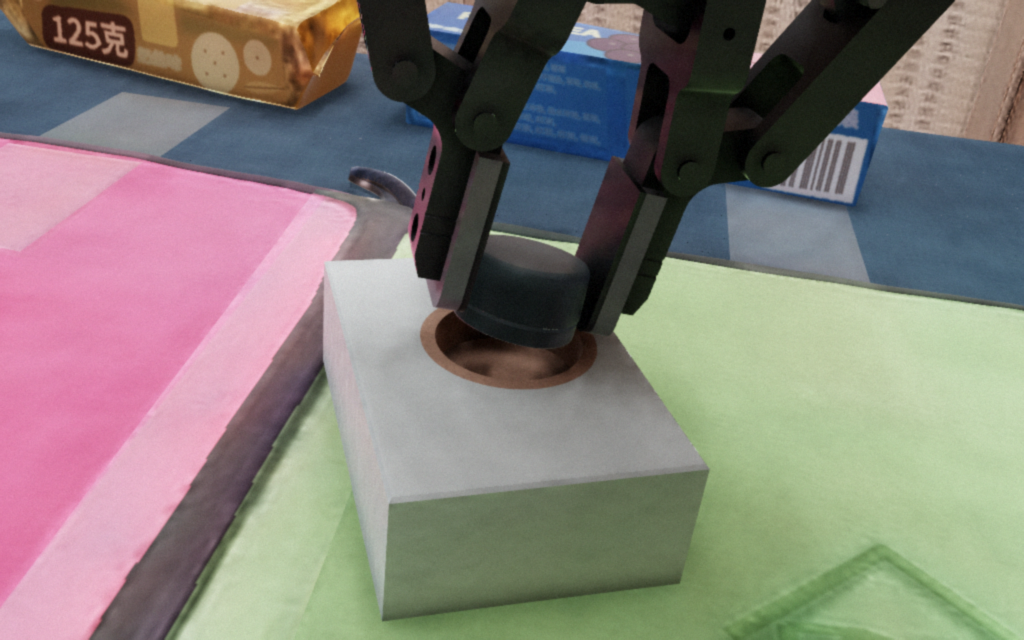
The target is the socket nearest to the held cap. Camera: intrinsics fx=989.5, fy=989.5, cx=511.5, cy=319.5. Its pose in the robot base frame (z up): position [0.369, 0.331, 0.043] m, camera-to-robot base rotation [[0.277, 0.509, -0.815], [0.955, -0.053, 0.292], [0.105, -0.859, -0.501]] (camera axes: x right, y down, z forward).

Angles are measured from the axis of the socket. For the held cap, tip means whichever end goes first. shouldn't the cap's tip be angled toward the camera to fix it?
no
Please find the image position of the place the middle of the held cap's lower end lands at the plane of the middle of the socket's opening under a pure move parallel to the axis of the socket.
(510, 337)
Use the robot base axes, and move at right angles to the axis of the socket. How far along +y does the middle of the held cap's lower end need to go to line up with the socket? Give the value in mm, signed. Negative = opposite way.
-0.5
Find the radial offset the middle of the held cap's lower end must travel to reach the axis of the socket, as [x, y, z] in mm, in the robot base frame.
[0.4, -0.5, 0.0]
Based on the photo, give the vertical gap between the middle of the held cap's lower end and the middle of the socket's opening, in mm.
3.9 mm
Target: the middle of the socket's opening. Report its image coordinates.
(509, 338)
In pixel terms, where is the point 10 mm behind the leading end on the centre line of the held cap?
(522, 284)
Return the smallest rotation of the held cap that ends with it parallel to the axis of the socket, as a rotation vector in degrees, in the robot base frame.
[11, 8, 0]
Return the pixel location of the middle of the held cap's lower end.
(512, 323)
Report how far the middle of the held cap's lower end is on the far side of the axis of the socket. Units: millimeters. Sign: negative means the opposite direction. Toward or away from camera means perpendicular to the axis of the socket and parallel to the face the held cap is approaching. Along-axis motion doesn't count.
0.5
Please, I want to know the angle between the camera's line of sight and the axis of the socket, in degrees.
59°
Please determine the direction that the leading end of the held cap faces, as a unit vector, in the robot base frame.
[0.14, -0.18, -0.97]
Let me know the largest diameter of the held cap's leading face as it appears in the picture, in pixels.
124 px
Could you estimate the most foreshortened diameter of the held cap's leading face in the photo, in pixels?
40 px
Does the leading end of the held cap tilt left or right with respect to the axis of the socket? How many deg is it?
left, 7°
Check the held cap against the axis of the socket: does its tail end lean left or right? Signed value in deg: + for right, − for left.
7
